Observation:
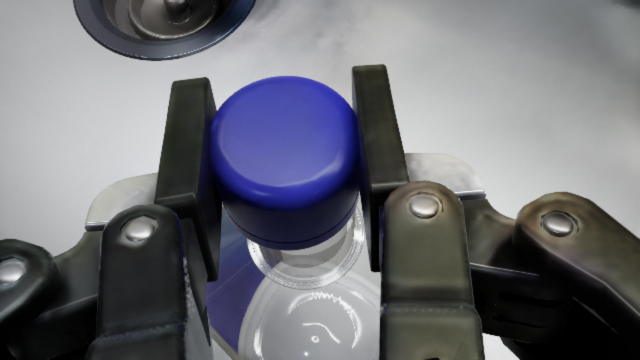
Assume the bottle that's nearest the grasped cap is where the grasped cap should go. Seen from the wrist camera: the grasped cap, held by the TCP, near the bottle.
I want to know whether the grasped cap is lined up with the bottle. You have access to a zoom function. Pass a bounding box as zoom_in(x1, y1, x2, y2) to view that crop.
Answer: zoom_in(160, 50, 410, 300)
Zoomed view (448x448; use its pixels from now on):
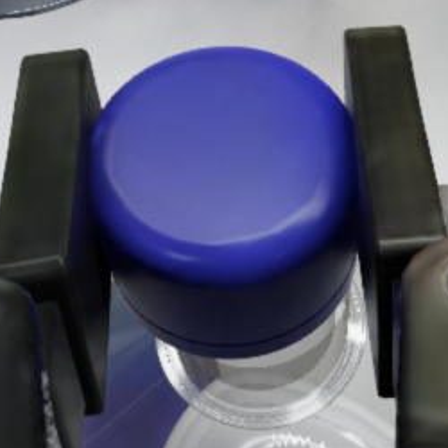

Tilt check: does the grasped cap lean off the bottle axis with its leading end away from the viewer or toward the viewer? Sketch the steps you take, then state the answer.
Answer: If it were straight, the grasped cap would be seen about 23° from end-on
It's seen about 29° from end-on
Its upper end leans 29 - 23 = 6° away from the viewer, so its leading end points toward the viewer
Answer: toward

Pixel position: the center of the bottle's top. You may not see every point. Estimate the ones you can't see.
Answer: (253, 272)

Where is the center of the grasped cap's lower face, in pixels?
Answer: (234, 246)

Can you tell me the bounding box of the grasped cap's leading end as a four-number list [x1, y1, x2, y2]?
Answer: [111, 143, 357, 360]

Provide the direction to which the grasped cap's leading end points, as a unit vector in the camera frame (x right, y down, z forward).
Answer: [0.03, 0.49, 0.87]

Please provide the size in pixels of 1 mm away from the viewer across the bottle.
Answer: 7.3

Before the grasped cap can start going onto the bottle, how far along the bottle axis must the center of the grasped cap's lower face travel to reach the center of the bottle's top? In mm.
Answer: 8.9 mm

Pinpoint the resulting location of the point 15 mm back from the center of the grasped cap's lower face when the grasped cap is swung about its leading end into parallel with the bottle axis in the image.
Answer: (224, 194)

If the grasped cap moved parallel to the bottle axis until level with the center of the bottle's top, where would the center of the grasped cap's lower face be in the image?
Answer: (239, 273)
